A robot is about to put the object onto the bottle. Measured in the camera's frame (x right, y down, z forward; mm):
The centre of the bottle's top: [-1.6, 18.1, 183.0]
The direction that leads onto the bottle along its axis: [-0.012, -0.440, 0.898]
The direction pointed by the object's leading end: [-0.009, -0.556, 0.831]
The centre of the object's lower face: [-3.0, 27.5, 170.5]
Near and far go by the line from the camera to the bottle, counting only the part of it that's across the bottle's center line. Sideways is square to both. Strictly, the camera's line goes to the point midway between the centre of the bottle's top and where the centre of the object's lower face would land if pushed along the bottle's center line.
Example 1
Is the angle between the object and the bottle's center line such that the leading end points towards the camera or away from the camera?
Towards

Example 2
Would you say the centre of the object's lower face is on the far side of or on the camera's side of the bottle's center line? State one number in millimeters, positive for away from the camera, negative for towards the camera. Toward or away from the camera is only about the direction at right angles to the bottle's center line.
2.8

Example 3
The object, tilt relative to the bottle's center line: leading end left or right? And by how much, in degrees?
0 degrees

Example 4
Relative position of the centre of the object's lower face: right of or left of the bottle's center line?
Left
